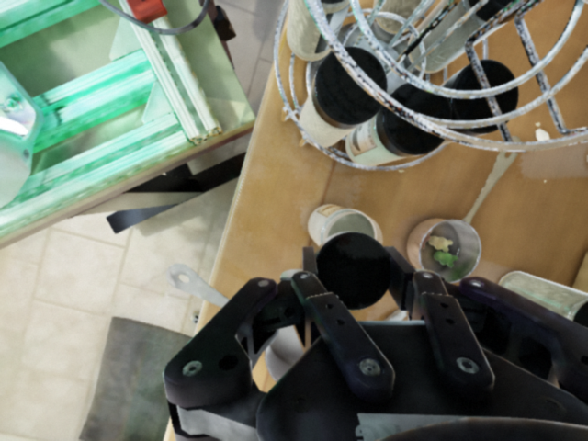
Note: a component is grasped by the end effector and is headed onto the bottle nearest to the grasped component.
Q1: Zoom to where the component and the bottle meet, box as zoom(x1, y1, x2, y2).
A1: zoom(270, 180, 420, 330)
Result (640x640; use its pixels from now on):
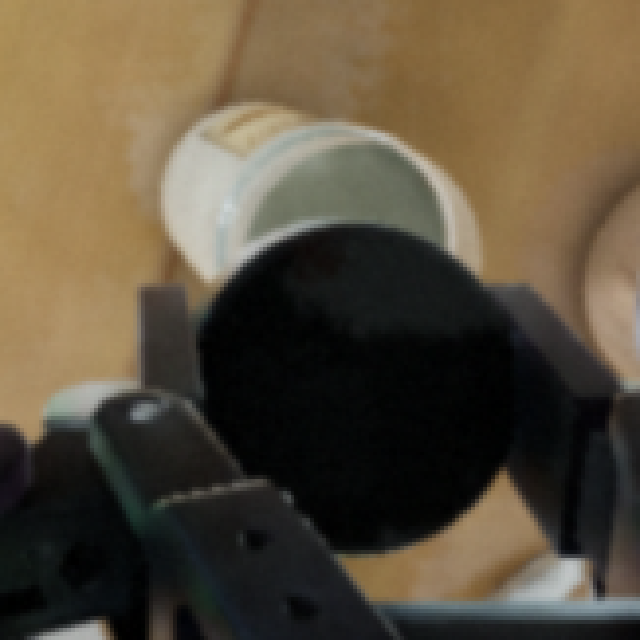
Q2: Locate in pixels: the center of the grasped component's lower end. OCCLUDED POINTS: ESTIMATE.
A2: (336, 374)
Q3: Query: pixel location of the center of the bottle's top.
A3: (340, 250)
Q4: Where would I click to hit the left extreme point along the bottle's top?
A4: (233, 251)
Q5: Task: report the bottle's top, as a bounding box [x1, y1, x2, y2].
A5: [235, 143, 444, 353]
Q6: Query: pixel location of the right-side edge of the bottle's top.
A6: (444, 248)
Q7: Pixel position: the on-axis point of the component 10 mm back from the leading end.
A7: (351, 387)
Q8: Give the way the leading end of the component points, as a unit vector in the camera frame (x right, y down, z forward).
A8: [0.00, -0.01, 1.00]
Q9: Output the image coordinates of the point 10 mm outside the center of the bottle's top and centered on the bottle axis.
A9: (357, 260)
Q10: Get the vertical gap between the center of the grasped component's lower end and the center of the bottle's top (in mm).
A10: 36 mm
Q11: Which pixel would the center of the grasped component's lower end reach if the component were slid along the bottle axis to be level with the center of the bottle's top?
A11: (277, 315)
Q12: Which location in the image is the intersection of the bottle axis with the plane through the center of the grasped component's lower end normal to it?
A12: (412, 294)
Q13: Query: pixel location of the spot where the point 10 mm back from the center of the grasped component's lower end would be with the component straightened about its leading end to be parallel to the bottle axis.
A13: (357, 395)
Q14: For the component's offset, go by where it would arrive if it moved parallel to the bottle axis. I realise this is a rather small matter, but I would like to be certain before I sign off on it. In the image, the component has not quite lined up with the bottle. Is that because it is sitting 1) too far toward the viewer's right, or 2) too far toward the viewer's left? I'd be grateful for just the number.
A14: 2
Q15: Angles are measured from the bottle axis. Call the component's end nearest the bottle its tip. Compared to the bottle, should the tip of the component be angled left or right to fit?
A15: Left.
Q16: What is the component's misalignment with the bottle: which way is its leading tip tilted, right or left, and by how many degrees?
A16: Right, 5 degrees
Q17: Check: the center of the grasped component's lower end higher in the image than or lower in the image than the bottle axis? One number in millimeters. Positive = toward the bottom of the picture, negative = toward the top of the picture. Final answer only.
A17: +11
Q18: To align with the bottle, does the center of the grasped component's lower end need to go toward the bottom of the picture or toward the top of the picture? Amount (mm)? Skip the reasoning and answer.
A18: Up, 11 mm
